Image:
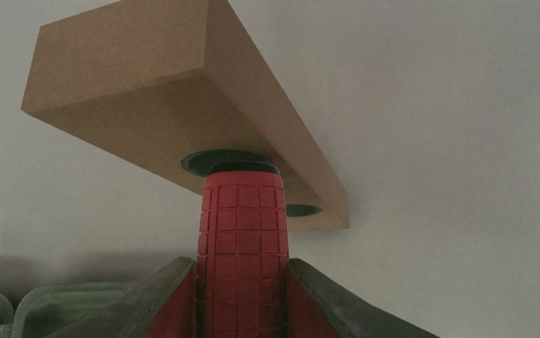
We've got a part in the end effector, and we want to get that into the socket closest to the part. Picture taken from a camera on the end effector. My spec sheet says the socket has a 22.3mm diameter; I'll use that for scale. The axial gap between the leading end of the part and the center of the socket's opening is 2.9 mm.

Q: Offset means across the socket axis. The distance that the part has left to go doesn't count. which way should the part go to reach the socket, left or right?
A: left
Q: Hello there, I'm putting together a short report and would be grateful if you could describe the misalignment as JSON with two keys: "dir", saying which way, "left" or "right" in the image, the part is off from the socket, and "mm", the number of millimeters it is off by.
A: {"dir": "right", "mm": 4}
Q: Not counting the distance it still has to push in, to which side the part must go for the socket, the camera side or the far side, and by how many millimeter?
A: To the far side, 10 mm.
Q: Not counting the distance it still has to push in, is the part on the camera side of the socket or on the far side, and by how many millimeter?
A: On the camera side, 10 mm.
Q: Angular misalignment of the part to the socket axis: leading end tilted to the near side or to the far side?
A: near side
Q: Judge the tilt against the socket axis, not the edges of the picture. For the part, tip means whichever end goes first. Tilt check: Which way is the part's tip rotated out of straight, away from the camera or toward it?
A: The tip is rotated 7° toward the camera.
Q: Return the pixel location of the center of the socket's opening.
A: (228, 166)
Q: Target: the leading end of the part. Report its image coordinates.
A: (243, 164)
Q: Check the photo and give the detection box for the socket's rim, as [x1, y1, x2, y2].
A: [187, 152, 268, 178]
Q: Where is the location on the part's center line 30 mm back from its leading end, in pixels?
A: (243, 288)
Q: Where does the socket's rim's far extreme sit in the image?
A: (228, 178)
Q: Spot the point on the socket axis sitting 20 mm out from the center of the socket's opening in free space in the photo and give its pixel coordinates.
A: (225, 238)
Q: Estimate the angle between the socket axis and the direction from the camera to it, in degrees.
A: 71°
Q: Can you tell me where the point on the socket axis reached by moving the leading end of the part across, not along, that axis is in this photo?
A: (227, 176)
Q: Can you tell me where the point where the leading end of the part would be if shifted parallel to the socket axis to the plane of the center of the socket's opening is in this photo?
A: (244, 153)
